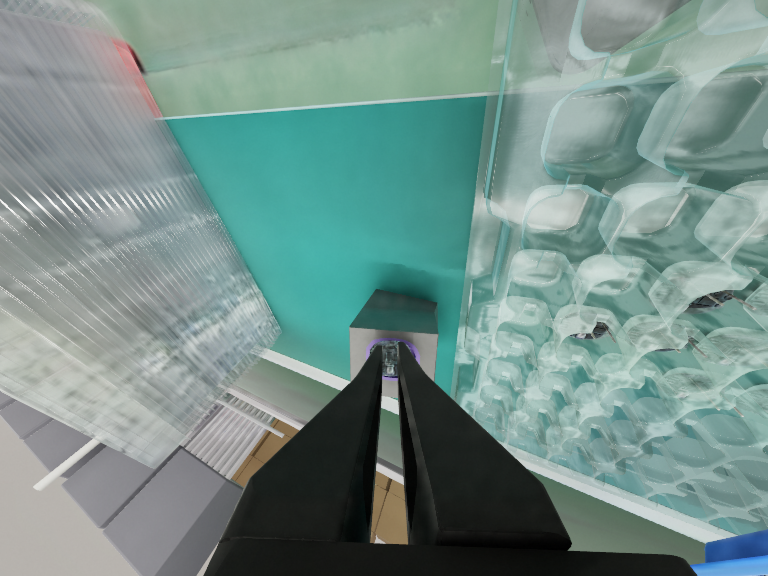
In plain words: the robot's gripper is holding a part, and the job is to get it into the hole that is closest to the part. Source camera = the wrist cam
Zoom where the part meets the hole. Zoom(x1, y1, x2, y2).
zoom(350, 290, 460, 400)
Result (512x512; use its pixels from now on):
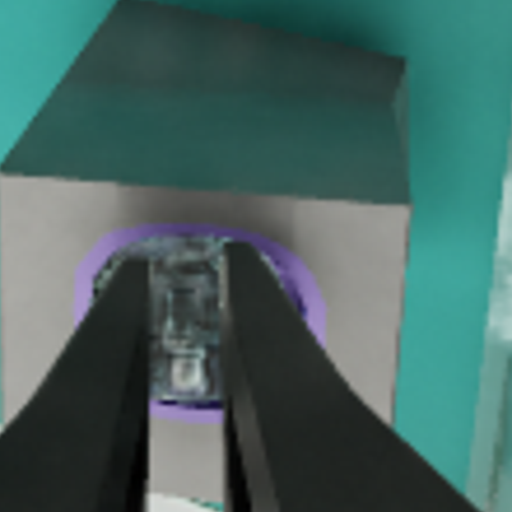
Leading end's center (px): (186, 317)
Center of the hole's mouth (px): (195, 326)
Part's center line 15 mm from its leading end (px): (186, 376)
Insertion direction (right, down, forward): [0.14, -0.25, 0.96]
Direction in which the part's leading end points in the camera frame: [0.03, -0.11, 0.99]
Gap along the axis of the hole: 8.1 mm
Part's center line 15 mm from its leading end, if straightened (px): (170, 393)
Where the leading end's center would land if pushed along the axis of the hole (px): (193, 283)
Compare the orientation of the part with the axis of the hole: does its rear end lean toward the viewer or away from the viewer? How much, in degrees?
Toward, 9°
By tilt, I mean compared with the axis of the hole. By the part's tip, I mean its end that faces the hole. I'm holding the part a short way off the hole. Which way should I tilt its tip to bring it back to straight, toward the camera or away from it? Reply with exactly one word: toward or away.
toward
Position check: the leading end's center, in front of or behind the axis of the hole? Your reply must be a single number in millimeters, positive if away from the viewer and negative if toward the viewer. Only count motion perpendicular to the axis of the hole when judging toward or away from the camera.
-6.2
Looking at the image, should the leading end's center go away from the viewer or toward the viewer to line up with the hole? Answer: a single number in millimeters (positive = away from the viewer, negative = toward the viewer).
+6.2
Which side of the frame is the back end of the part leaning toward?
Right
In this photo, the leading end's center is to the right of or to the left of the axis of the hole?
Left
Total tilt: 10°
